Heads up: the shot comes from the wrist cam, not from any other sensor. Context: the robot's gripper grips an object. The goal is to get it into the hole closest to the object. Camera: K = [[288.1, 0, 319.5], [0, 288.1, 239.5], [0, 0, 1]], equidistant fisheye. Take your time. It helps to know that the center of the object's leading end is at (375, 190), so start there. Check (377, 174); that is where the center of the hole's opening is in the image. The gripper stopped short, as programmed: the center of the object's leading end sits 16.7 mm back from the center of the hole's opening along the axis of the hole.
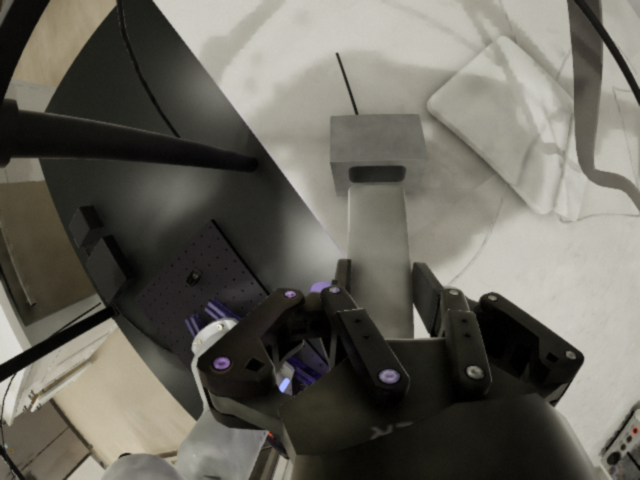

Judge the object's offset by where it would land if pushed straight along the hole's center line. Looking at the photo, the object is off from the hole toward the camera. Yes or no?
Yes
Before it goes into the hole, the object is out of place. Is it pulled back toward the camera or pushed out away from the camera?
Pulled back
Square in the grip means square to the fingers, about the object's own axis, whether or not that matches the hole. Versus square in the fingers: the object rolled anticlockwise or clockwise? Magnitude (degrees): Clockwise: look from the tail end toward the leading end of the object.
6.9 degrees anticlockwise
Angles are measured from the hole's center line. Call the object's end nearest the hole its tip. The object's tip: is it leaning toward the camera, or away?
away
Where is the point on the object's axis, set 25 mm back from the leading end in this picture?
(377, 220)
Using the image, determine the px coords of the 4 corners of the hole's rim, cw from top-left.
(347, 166), (407, 165), (403, 181), (349, 183)
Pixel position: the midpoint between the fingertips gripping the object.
(380, 274)
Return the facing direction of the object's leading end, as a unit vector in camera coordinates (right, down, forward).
[0.06, -0.90, 0.43]
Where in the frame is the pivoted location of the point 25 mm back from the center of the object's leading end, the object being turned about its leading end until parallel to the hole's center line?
(377, 222)
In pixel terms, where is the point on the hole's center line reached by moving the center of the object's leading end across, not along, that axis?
(378, 193)
